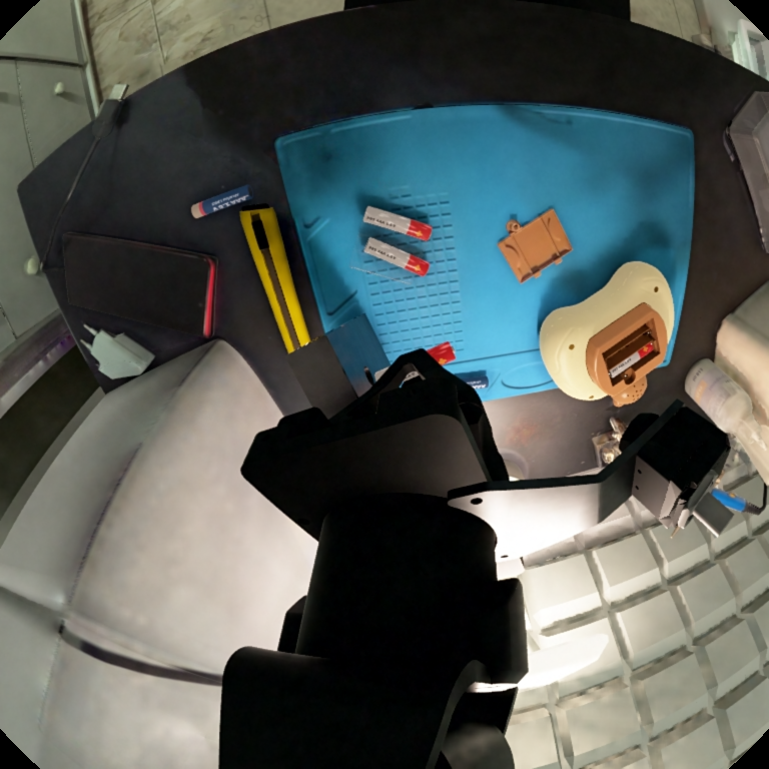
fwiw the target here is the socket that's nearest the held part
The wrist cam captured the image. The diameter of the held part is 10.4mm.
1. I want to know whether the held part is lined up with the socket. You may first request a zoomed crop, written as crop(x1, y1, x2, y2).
crop(320, 320, 430, 430)
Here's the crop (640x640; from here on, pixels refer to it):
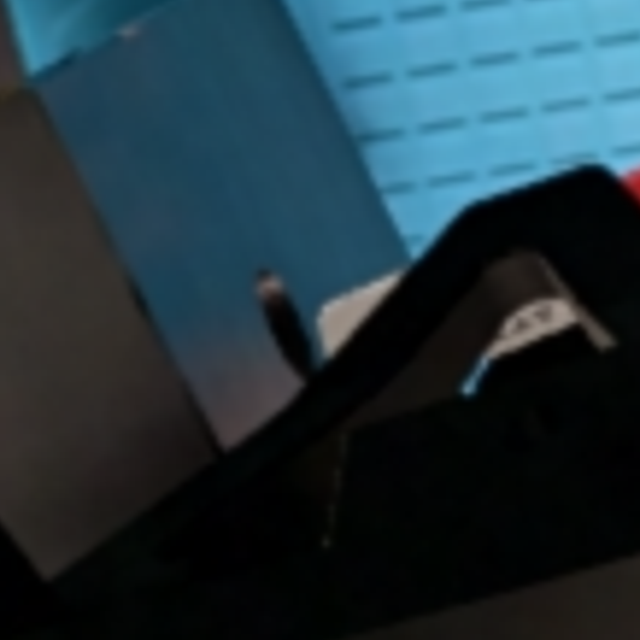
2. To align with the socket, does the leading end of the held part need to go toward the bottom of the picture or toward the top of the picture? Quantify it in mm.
up, 4.9 mm
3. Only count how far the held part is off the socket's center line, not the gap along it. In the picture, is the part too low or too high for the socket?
It's too low in the picture.
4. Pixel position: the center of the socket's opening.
x=286, y=326
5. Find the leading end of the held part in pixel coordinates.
x=341, y=359
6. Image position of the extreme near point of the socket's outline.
x=270, y=332
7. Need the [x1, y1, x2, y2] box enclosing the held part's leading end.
[316, 308, 366, 411]
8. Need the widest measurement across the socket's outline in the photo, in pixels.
127 px
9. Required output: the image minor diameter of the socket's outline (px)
33 px
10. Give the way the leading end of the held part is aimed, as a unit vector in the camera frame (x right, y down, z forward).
[-0.90, 0.39, 0.22]
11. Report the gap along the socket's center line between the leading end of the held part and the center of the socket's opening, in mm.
3.1 mm
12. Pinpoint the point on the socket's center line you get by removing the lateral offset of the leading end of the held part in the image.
x=316, y=312
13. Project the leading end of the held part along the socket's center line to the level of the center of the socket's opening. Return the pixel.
x=312, y=373
